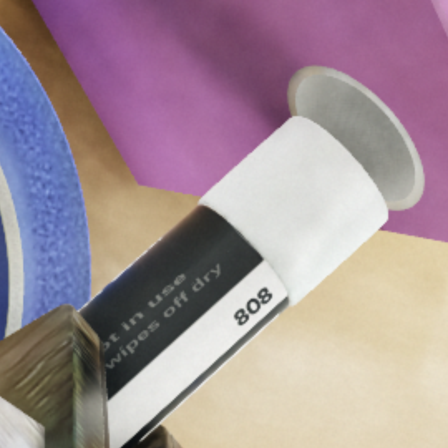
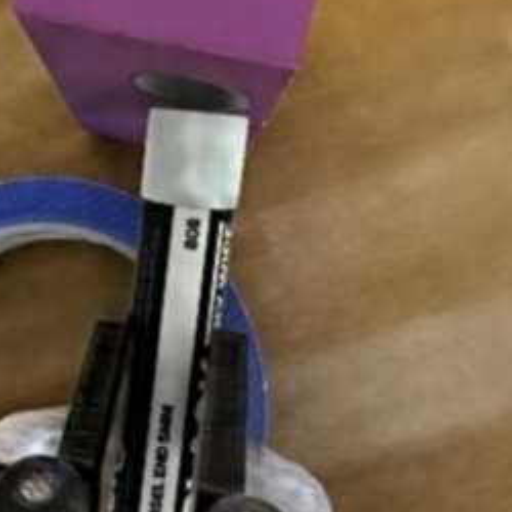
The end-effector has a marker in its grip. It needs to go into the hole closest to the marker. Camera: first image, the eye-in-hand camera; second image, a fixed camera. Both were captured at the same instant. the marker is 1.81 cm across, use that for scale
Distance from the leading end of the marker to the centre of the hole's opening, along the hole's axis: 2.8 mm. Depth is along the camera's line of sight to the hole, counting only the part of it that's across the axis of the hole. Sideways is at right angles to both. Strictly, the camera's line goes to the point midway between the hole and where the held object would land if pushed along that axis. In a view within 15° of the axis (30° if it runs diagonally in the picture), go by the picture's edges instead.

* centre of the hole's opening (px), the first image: (353, 139)
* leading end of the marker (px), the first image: (339, 168)
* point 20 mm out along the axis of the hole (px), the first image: (248, 234)
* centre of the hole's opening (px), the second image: (187, 92)
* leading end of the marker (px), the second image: (198, 112)
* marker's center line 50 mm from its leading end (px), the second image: (168, 371)
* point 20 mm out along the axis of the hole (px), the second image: (162, 197)
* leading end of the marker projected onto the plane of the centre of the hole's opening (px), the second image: (202, 98)
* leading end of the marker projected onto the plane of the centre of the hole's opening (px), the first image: (353, 155)
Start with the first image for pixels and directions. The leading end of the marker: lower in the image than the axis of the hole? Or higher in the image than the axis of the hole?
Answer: lower
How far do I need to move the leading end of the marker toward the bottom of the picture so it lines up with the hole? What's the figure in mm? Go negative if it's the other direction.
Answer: -1.6
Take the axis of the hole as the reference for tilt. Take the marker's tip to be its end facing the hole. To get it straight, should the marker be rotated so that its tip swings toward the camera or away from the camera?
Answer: Away from the camera
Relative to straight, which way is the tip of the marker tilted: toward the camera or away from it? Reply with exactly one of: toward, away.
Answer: toward
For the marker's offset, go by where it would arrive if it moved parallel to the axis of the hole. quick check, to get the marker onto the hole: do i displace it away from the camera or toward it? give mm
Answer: toward the camera, 2.9 mm
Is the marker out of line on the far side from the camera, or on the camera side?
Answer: On the far side from the camera, 2.9 mm.
